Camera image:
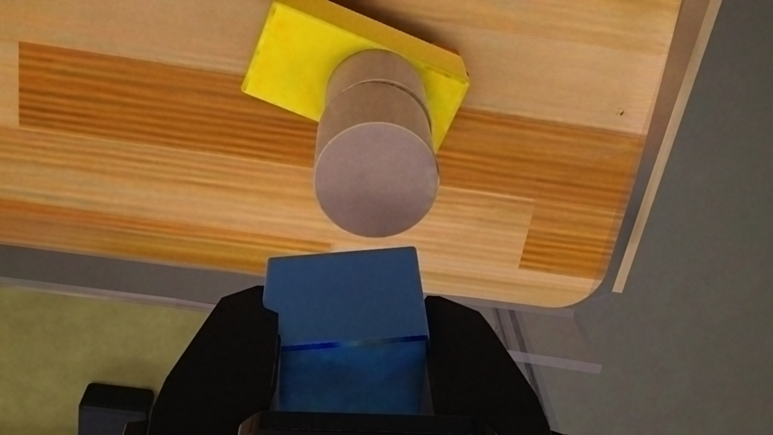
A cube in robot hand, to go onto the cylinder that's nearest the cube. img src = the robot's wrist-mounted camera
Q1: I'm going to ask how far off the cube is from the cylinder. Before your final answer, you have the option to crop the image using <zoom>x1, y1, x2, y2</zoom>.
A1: <zoom>150, 0, 570, 420</zoom>
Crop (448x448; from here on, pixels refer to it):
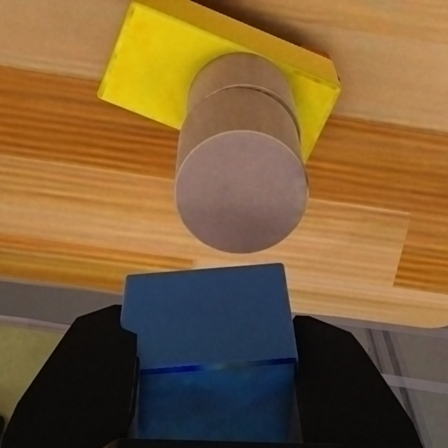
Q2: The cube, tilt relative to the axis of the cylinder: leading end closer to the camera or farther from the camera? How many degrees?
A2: Closer, 5°
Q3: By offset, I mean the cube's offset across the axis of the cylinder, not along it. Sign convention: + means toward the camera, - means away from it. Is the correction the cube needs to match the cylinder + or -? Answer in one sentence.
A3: The correction is +.
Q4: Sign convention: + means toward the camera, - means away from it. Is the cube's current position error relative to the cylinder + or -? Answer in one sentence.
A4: The error is -.
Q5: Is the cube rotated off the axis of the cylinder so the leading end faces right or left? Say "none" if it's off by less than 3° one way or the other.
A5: none
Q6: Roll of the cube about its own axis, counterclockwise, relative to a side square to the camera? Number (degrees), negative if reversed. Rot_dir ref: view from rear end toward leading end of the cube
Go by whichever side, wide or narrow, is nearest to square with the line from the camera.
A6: 4
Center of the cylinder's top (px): [241, 194]
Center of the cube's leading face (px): [211, 333]
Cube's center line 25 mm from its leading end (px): [211, 423]
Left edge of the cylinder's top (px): [172, 196]
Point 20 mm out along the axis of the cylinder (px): [244, 235]
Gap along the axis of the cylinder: 33 mm
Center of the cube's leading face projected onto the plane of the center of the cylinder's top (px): [211, 254]
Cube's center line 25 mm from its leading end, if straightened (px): [210, 412]
